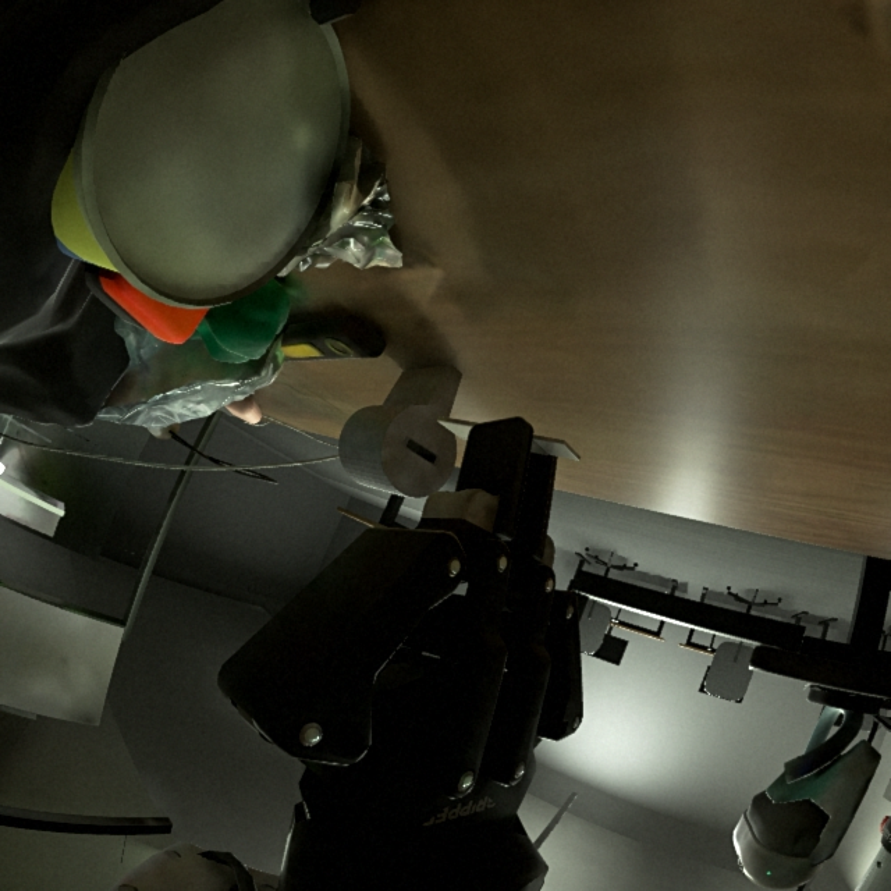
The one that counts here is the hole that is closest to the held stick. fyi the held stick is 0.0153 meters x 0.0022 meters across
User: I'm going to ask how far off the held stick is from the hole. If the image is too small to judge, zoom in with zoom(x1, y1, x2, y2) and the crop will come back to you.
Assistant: zoom(340, 330, 560, 550)
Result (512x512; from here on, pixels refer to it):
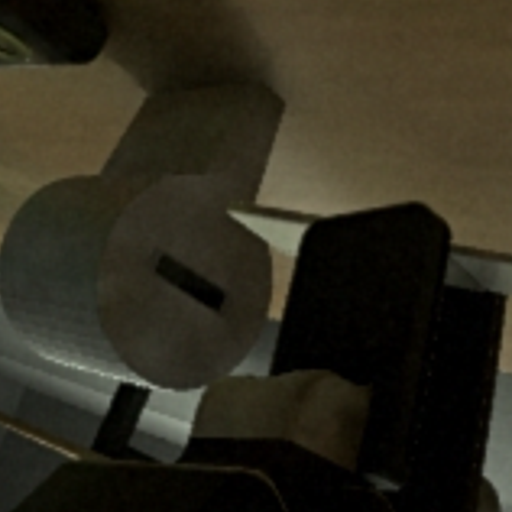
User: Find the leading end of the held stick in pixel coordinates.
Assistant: (256, 227)
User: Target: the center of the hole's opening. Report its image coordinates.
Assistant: (191, 283)
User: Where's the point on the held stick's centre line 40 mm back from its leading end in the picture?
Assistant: (447, 263)
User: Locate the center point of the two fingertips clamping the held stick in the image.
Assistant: (409, 251)
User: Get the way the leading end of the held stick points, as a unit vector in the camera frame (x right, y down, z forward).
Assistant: [-0.65, -0.16, 0.75]
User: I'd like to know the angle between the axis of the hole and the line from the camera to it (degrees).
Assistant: 37°
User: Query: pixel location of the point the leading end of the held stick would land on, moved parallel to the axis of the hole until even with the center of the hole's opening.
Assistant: (167, 223)
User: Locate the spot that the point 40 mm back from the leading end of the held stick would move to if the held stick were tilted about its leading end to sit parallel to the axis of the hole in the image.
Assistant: (445, 235)
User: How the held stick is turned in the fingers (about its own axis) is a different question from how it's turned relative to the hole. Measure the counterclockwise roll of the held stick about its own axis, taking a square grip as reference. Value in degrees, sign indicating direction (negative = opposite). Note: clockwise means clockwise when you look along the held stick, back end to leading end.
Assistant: +1
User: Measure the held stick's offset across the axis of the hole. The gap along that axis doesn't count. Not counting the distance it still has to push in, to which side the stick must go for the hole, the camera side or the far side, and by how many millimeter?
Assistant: To the far side, 6 mm.
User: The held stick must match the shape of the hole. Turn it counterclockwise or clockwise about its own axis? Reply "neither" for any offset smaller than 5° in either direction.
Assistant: neither
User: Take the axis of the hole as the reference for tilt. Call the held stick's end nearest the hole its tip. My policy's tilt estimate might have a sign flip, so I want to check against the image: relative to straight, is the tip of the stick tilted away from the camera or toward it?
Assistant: The tip is tilted toward the camera.
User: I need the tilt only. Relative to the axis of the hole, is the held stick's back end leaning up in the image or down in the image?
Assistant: Down
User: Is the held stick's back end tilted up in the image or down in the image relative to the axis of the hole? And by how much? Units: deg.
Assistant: Down, 5°
